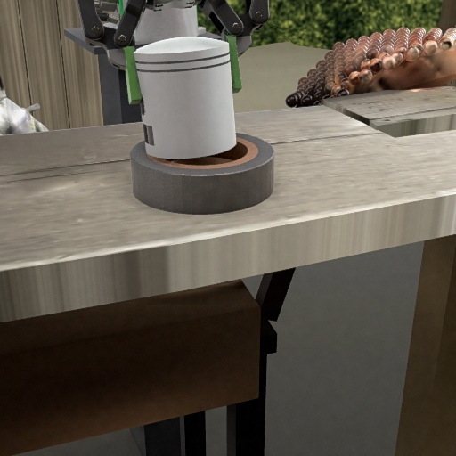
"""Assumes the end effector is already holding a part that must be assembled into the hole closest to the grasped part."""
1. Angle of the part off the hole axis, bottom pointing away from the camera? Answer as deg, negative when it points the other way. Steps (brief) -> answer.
If it were straight, the part would be seen about 72° from end-on
It's seen about 76° from end-on
Its back end leans 76 - 72 = 4° away from the camera, so its bottom points towards the camera
Answer: -4

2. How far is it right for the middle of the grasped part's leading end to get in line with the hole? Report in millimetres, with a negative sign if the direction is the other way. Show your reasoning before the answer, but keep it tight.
Bottom at (191, 146), hole at (202, 150)
Gap along the axis ≈ 3.5 mm
Pushed straight in, it lands at (191, 150)
Its miss has a component of 11.2 px left
Scale that way ≈ 1.3 px/mm
Offset = 11.2 / 1.3 = 8.6 mm
Answer: 8.6

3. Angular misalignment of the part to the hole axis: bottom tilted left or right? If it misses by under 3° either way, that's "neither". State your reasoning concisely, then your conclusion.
Bottom at (191, 146)
50 mm back along its center line: (184, 80)
If it were straight, that would be at (189, 80)
The difference has a component of 5.1 px left
At about 1.36 px/mm, that's 5.1 / 1.36 = 3.7 mm
Its back end leans asin(3.7 / 50) = 4° that way, so its bottom points right
Answer: Right
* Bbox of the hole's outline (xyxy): [156, 136, 247, 165]
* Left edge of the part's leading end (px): (146, 150)
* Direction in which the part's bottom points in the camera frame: [0.08, 0.93, 0.36]
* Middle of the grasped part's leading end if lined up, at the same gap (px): (202, 145)
